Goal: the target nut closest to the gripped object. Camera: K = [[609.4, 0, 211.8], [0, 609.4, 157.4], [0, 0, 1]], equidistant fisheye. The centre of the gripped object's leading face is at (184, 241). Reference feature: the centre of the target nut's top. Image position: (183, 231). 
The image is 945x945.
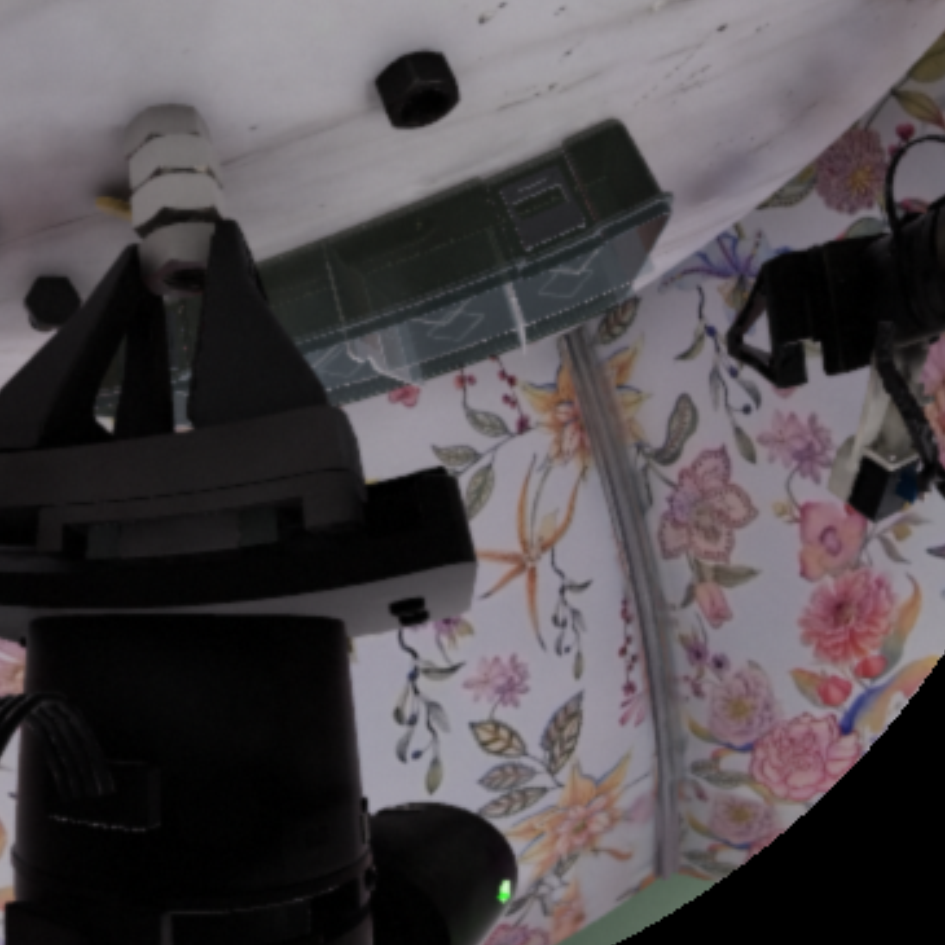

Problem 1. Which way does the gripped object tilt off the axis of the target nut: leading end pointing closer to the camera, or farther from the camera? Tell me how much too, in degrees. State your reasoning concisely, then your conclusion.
If it were straight, the gripped object would be seen about 65° from end-on
It's seen about 63° from end-on
Its rear end leans 65 - 63 = 2° closer to the camera, so its leading end points farther from the camera
Answer: farther, 2°
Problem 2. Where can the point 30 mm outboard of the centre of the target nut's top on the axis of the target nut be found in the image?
(198, 336)
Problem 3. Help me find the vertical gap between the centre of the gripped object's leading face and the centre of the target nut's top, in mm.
1.6 mm
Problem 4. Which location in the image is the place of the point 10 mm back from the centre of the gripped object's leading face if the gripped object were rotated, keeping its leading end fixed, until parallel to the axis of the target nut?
(189, 274)
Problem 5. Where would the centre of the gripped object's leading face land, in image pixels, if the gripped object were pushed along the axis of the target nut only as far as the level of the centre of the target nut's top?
(183, 236)
